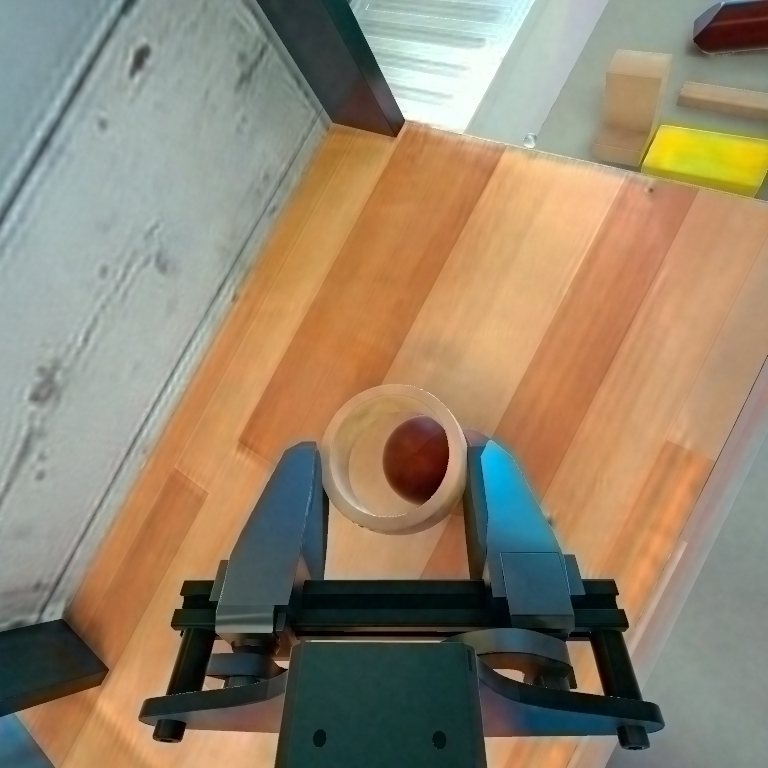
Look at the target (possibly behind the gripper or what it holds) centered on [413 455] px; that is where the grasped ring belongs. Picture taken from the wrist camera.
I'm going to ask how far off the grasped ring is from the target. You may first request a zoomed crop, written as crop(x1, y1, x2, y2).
crop(290, 290, 530, 530)
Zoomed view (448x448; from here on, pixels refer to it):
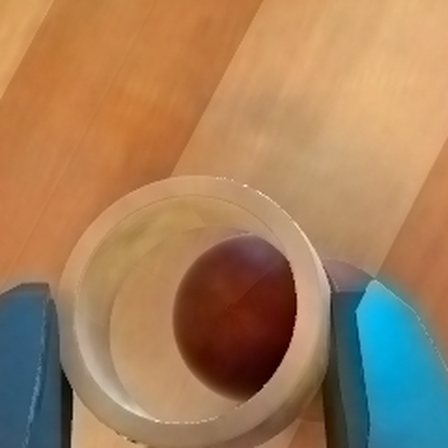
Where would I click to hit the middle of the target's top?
(230, 309)
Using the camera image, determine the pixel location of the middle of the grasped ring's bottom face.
(207, 325)
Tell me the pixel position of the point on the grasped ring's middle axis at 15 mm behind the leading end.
(183, 305)
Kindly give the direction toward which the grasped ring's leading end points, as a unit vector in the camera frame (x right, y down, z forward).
[0.28, 0.35, 0.90]
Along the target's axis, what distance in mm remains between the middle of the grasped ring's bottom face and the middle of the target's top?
3.8 mm
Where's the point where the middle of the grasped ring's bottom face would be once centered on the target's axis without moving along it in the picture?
(224, 307)
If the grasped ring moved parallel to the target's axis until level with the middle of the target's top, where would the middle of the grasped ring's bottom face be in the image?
(215, 327)
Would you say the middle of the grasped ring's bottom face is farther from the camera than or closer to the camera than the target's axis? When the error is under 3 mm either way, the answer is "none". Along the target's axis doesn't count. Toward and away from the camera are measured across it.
none
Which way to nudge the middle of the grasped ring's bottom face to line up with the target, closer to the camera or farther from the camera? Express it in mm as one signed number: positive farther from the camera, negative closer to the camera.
-1.8
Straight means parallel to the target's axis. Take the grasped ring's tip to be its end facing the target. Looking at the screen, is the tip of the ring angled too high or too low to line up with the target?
Too low
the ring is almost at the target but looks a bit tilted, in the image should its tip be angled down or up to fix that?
its tip should be angled up.
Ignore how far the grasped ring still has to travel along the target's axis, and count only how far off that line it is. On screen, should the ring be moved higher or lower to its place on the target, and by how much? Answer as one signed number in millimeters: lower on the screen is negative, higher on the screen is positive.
+3.6 mm
